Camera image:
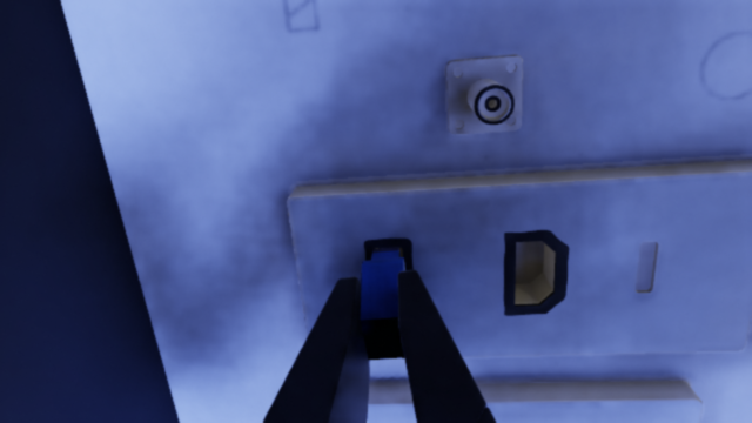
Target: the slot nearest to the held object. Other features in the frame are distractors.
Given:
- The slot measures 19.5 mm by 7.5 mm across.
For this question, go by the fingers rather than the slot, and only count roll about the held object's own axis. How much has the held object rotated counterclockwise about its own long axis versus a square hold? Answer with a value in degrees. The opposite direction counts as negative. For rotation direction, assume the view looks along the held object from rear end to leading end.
-1
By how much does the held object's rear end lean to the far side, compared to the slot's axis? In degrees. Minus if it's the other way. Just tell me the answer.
-1
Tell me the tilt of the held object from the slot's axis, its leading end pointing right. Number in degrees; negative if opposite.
0
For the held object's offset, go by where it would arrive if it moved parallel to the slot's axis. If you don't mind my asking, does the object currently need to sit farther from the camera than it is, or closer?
farther
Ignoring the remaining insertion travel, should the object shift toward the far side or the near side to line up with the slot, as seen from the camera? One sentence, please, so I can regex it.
It should shift toward the far side.
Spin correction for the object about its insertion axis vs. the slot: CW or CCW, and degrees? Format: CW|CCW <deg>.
CW 3
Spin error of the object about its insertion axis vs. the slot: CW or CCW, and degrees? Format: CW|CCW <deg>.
CCW 3
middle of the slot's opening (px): (390, 281)
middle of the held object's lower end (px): (390, 280)
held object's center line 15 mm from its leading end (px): (387, 311)
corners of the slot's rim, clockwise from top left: (373, 248), (402, 247), (407, 312), (379, 313)
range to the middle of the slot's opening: 12.8 cm
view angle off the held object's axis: 28 deg
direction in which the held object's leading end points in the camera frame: [0.07, -0.33, 0.94]
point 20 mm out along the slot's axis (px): (386, 324)
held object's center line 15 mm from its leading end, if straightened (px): (387, 312)
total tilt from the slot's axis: 1 deg
